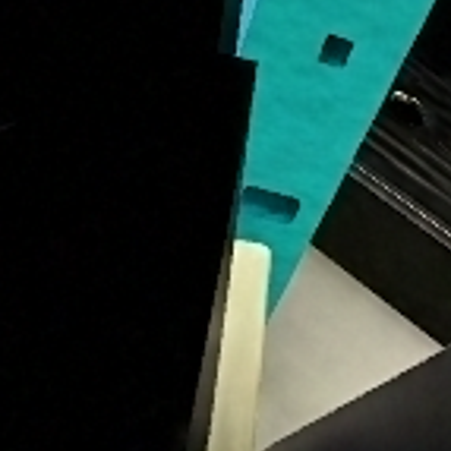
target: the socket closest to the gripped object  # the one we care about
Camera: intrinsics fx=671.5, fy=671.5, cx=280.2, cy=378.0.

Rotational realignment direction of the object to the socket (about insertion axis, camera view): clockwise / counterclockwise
clockwise
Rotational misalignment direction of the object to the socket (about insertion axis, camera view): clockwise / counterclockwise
counterclockwise
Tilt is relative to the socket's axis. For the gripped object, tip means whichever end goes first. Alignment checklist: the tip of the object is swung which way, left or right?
right
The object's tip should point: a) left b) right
a
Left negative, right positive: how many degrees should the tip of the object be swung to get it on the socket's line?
-6°
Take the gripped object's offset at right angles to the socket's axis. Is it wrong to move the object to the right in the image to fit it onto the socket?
No
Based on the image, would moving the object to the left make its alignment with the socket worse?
Yes
